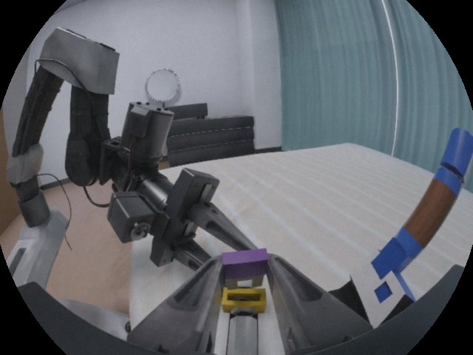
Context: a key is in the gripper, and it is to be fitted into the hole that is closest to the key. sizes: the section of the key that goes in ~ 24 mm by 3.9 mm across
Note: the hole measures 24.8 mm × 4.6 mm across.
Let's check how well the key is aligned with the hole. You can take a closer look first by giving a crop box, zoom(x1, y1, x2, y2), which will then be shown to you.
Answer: zoom(180, 220, 290, 330)
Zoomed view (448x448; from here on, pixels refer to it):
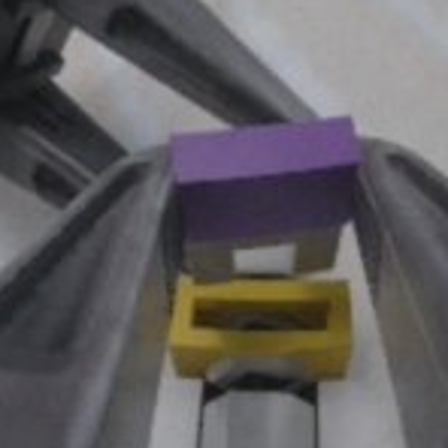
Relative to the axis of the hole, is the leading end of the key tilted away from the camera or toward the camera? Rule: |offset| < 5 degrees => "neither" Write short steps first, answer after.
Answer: Leading end at (262, 275)
30 mm back along its center line: (264, 196)
If it were straight, that would be at (262, 176)
The difference has a component of 18.8 px toward the camera
At about 5.36 px/mm, that's 18.8 / 5.36 = 3.5 mm
Its back end leans asin(3.5 / 30) = 7° that way, so its leading end points away from the camera
Answer: Away
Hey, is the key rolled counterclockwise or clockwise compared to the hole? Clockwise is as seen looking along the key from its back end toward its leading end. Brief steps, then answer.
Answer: Across its leading end, its midline runs from (197, 282) to (326, 267)
Matched to the hole, that would run from (197, 273) to (327, 275)
So it's rolled about 9° counterclockwise
Answer: Counterclockwise
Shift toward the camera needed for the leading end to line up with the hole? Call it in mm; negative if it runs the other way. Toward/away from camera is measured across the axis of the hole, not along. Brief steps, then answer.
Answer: Leading end at (262, 275), hole at (261, 315)
Gap along the axis ≈ 7.9 mm
Pushed straight in, it lands at (262, 295)
Its miss has a component of 19.6 px away from the camera
Scale that way ≈ 4.56 px/mm
Offset = 19.6 / 4.56 = 4.3 mm
Answer: 4.3
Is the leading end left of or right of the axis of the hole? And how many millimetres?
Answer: Right, 0.3 mm
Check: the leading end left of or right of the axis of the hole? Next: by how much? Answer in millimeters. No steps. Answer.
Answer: Right, 0.3 mm
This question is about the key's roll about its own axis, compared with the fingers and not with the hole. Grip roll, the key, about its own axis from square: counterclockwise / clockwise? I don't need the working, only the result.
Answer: Counterclockwise
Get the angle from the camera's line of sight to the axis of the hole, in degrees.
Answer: 26 degrees
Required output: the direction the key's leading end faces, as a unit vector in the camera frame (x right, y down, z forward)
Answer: [0.03, 0.87, 0.50]
